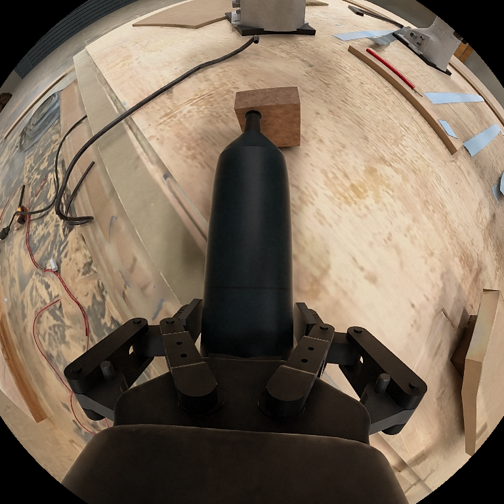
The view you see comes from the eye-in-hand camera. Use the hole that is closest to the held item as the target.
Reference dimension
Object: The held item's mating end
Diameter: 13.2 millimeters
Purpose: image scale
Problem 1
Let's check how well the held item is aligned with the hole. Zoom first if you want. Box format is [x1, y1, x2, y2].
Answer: [190, 90, 290, 190]
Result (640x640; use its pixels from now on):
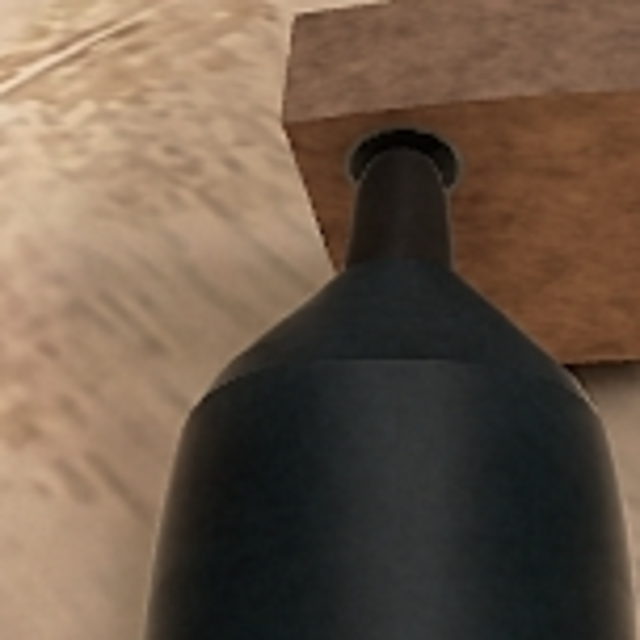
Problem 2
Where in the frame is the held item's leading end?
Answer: x=401, y=174
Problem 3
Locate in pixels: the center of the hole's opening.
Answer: x=404, y=167
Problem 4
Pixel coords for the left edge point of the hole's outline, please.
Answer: x=349, y=166
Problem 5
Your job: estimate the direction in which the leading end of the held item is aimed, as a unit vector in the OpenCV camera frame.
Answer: [0.02, -0.97, 0.24]
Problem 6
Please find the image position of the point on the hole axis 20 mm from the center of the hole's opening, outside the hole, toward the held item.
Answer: x=400, y=265
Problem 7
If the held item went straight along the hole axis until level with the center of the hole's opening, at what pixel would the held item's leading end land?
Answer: x=402, y=159
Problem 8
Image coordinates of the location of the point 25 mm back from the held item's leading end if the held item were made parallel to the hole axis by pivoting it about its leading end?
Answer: x=397, y=303
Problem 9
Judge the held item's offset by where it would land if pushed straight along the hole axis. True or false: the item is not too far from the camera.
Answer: True
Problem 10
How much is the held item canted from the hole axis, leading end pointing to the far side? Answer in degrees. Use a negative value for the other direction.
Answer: 4
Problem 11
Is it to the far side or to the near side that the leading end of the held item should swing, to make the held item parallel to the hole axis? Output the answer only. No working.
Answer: near side
